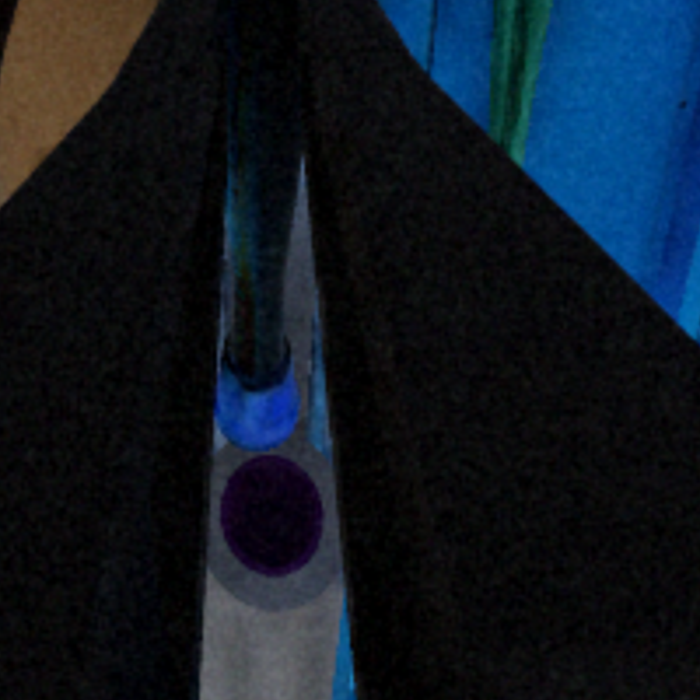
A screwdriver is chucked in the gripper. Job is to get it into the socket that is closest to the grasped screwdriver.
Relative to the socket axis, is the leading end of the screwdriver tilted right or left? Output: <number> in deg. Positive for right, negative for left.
1
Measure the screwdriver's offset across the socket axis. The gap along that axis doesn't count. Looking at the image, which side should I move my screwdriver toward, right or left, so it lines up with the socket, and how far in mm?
Right, 3.4 mm
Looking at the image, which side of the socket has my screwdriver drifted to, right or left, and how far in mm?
Left, 3.4 mm
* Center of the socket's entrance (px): x=271, y=512
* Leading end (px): x=255, y=407
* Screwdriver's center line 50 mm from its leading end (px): x=261, y=149
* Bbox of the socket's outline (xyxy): [227, 462, 316, 567]
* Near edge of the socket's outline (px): x=268, y=567
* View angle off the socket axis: 28°
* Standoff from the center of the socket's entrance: 0.0239 m
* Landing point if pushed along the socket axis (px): x=249, y=508
